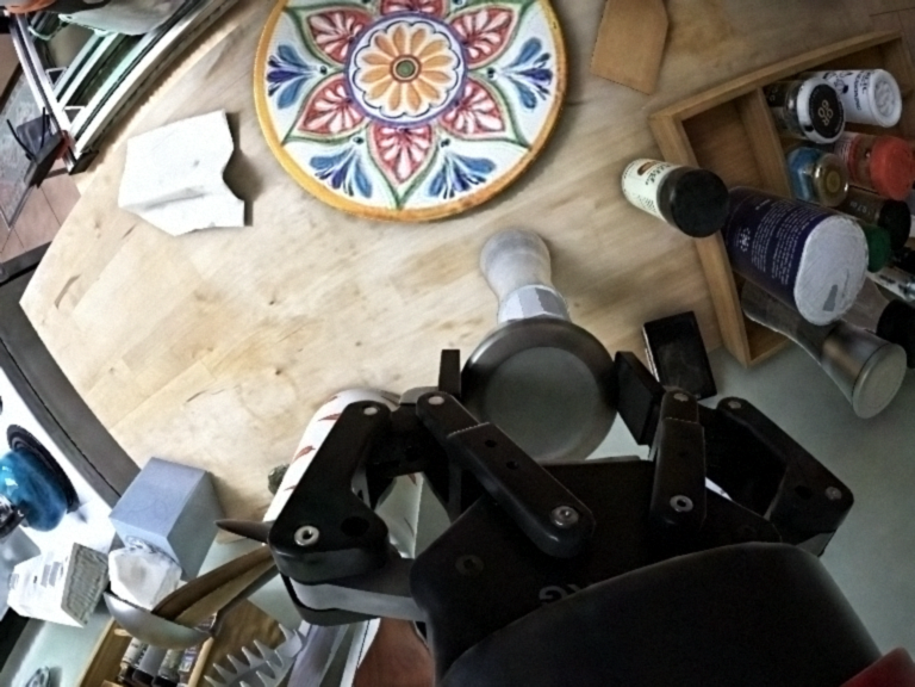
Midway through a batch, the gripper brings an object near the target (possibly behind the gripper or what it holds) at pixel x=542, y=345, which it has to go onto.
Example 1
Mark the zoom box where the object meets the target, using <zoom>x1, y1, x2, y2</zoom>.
<zoom>400, 240, 680, 520</zoom>
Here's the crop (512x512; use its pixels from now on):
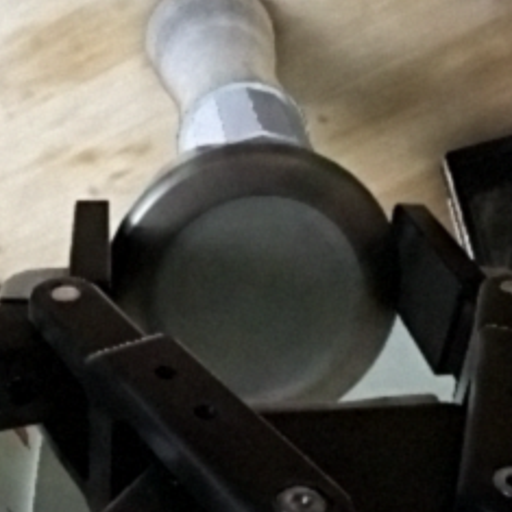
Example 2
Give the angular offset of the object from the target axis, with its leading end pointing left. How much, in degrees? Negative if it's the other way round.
5
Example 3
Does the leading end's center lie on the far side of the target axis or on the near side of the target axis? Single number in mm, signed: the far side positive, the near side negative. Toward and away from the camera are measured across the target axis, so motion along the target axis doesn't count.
-5.6
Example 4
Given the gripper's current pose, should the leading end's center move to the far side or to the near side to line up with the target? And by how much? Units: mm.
far side, 5.6 mm
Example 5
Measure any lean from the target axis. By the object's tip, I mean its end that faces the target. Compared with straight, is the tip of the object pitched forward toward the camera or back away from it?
The tip is pitched back away from the camera.
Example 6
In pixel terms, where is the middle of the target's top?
[259, 194]
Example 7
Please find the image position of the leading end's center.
[219, 226]
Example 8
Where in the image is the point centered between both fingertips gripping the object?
[246, 231]
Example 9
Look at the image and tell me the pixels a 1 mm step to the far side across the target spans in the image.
2.8
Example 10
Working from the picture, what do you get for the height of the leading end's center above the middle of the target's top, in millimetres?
22.7 mm
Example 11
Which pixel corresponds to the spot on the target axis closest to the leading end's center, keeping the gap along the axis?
[271, 230]
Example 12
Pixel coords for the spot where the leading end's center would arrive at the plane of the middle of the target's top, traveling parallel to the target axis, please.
[212, 190]
